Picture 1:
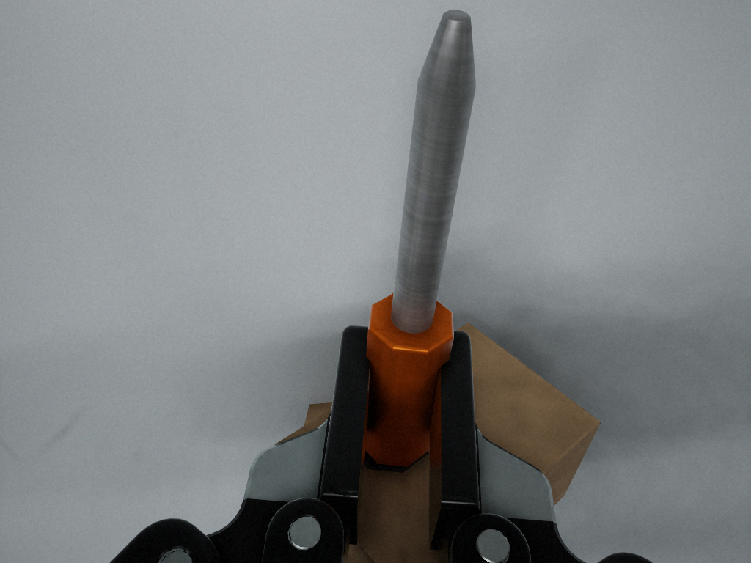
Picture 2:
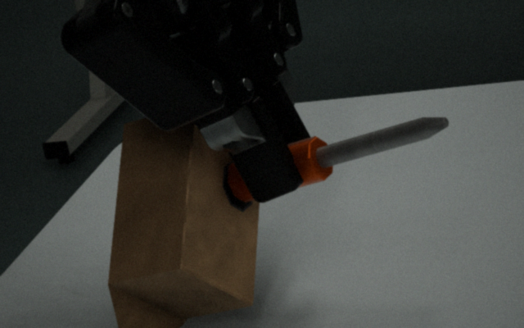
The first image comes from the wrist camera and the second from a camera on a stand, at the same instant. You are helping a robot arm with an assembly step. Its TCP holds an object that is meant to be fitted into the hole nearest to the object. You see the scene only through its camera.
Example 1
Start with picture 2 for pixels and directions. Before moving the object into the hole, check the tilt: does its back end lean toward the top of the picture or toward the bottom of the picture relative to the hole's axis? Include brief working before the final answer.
Leading end at (239, 181)
50 mm back along its center line: (343, 151)
If it were straight, that would be at (346, 155)
The difference has a component of 4.3 px toward the top of the picture
At about 2.68 px/mm, that's 4.3 / 2.68 = 1.6 mm
Its back end leans asin(1.6 / 50) = 2° that way, so its leading end points toward the bottom of the picture
Answer: Up

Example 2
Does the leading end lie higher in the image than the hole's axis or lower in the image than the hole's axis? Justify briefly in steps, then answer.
Leading end at (239, 181), hole at (238, 185)
Gap along the axis ≈ 2.2 mm
Pushed straight in, it lands at (234, 182)
Its miss has a component of 3.9 px toward the top of the picture
Scale that way ≈ 2.55 px/mm
Offset = 3.9 / 2.55 = 1.5 mm
Answer: Higher

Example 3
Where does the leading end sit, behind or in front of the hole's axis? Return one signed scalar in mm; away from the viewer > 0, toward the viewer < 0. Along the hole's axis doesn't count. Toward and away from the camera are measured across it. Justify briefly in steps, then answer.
Picture 2: leading end at (239, 181), hole at (238, 185)
Picture 1: leading end at (394, 436), hole at (387, 434)
Let g be the gap along the axis, d the offset away from picture 2's camera, and s the offset downward in picture 2
s ≈ -1.5 mm
In picture 2 it looks 0.7 mm out along the axis: 0.82 g + 0.57 d = 0.7
In picture 1 it looks 1.5 mm across the axis (right is positive): -0.97 d + 0.23 s = 1.5
Solving: g = 2.2 mm, d = -1.9 mm
Answer: -1.9

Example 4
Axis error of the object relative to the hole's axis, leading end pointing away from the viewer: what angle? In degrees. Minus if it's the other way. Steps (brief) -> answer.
If it were straight, the object would be seen about 56° from end-on
It's seen about 55° from end-on
Its back end leans 56 - 55 = 1° toward the viewer, so its leading end points away from the viewer
Answer: 1

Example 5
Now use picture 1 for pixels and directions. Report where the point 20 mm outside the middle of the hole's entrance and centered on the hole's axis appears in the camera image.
(394, 379)

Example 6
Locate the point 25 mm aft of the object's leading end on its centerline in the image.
(404, 368)

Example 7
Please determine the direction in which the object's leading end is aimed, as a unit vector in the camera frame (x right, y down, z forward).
[-0.06, 0.74, 0.67]

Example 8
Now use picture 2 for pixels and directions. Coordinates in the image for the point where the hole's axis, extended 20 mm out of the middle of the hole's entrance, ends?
(279, 175)

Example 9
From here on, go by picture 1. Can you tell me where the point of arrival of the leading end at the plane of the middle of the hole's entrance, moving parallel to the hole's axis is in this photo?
(393, 442)

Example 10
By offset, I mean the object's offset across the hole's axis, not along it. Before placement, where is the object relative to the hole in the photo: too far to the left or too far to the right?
It's too far to the right.

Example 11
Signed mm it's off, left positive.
-1.6 mm
